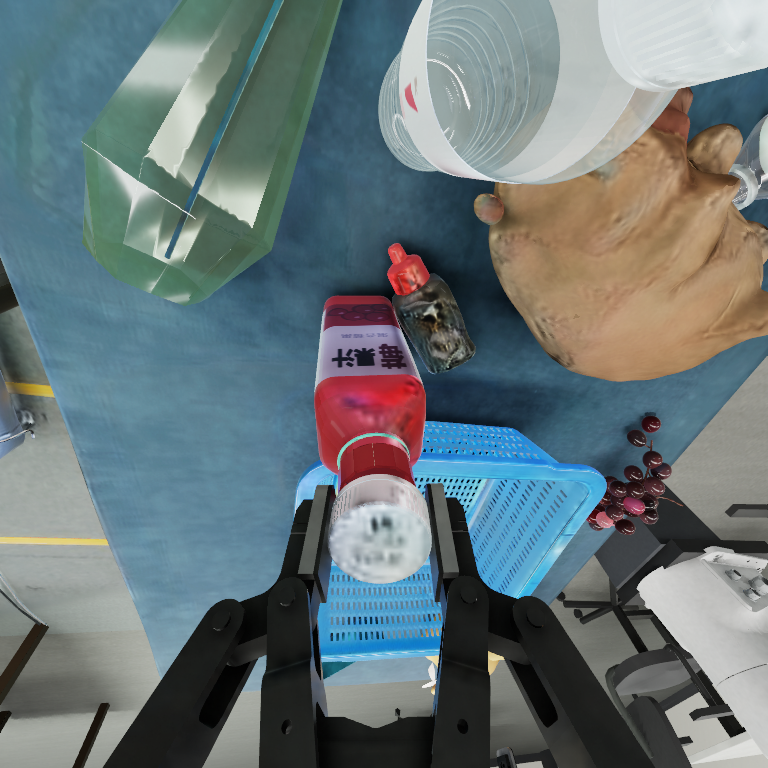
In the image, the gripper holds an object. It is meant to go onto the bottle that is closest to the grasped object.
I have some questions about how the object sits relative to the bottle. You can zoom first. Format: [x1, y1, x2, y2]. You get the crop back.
[270, 430, 440, 600]
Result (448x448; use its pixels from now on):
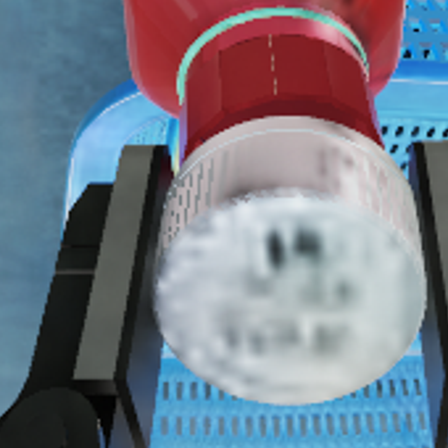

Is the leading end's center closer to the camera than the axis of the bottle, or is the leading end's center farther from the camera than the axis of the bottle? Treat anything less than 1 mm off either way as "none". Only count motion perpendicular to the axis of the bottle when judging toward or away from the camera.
Farther

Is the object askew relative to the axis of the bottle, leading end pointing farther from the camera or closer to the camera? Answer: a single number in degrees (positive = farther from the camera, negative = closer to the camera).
14

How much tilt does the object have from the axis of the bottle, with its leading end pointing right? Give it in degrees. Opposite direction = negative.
5

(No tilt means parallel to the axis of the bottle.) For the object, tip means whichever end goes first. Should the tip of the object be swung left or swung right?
It should be swung left.

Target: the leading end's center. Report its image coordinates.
(290, 223)

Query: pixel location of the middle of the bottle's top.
(283, 165)

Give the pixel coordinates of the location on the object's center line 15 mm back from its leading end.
(289, 297)

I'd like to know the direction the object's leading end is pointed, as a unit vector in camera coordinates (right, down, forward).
[0.00, -0.34, 0.94]

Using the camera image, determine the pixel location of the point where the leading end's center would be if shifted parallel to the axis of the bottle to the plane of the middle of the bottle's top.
(284, 174)

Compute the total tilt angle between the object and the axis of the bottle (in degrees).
15°
